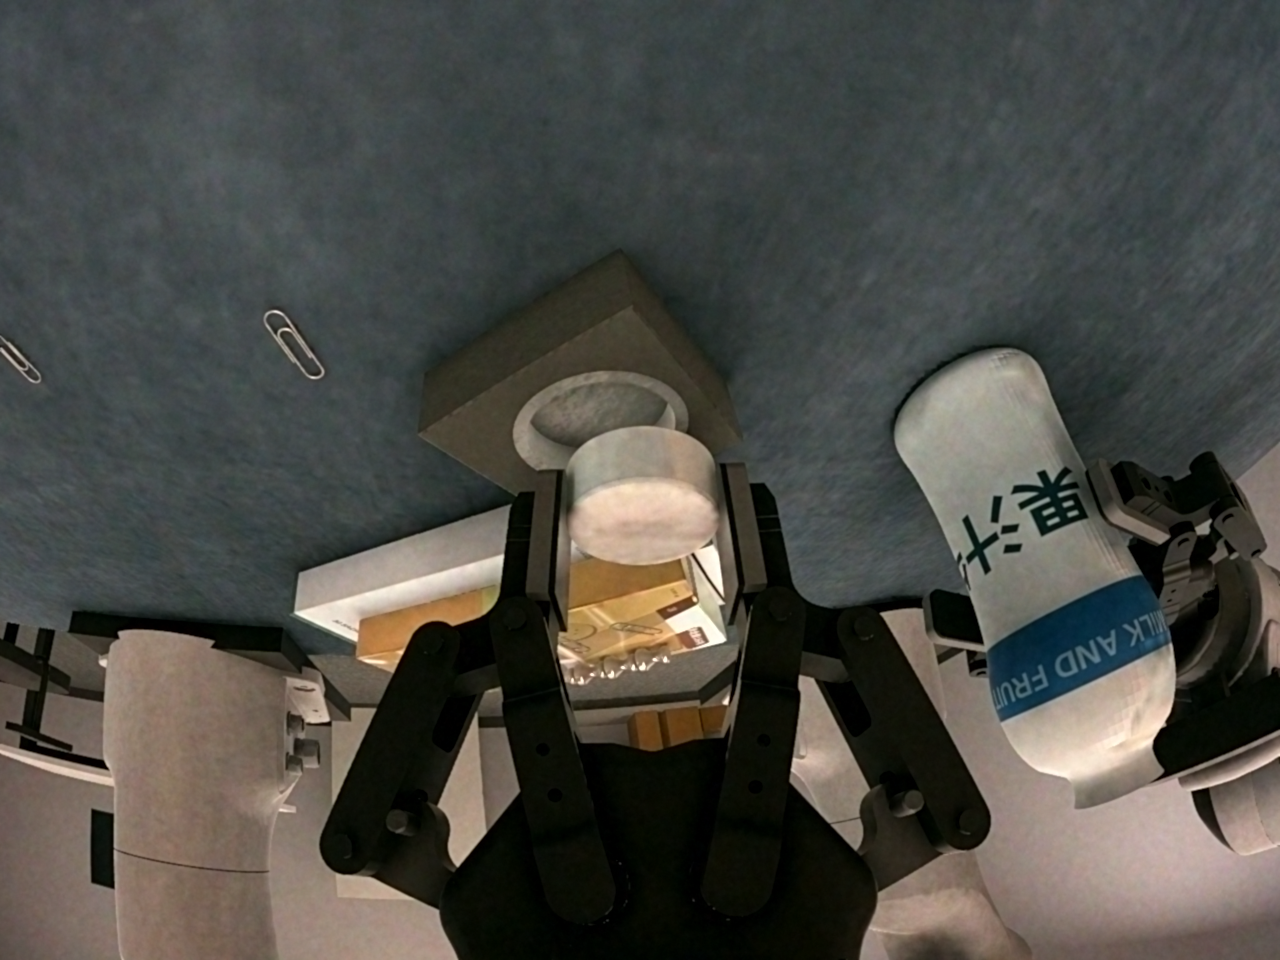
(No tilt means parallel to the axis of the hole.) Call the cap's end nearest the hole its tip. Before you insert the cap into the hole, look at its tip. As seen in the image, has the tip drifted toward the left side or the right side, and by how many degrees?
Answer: The right side, 6 degrees

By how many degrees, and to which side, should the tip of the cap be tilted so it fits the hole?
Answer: 6° to the left

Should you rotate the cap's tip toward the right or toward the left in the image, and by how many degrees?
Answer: Toward the left, 6°

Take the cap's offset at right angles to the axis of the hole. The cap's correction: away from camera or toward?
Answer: Toward the camera.

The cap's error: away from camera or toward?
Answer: Away from the camera.

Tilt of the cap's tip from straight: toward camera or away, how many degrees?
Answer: Away, 4°

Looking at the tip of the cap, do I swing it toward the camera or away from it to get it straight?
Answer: Toward

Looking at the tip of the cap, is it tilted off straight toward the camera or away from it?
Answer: Away

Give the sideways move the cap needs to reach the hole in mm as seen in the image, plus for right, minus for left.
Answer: -8.9 mm

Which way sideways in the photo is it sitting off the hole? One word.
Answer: right
